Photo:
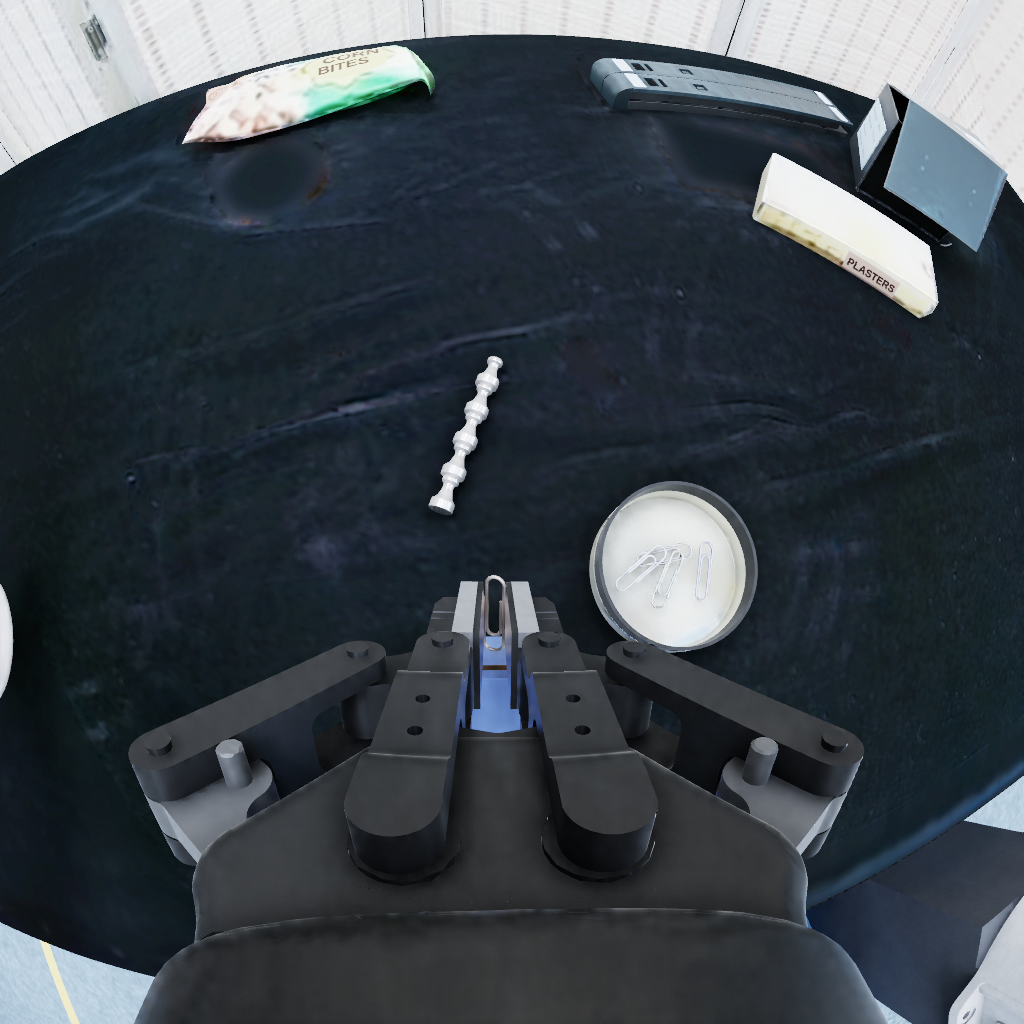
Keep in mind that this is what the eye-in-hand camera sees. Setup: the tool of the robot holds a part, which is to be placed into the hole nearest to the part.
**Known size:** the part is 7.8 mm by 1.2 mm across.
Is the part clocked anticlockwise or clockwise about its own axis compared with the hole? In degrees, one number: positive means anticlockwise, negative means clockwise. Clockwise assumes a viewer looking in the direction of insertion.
-21
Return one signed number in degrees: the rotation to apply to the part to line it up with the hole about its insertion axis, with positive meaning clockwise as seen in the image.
-21
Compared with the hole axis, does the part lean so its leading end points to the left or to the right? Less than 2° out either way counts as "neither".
neither
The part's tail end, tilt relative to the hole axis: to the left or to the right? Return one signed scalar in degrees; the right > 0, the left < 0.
0
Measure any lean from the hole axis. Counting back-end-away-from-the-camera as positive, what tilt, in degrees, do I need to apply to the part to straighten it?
10 degrees
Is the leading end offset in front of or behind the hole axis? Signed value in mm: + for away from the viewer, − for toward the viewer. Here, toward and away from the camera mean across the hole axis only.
-3.3
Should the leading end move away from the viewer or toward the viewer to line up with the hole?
Away
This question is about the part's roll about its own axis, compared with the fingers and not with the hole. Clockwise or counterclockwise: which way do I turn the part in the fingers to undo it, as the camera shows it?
counterclockwise
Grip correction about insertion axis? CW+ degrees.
-20°
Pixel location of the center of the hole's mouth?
(494, 667)
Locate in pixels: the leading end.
(493, 651)
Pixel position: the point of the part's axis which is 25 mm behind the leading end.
(493, 585)
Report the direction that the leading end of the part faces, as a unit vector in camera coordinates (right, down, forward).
[-0.02, 0.92, 0.38]
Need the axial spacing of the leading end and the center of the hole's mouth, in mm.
8.0 mm
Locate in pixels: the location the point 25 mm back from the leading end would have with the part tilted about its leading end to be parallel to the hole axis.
(493, 579)
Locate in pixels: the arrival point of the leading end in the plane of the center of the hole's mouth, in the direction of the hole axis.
(493, 672)
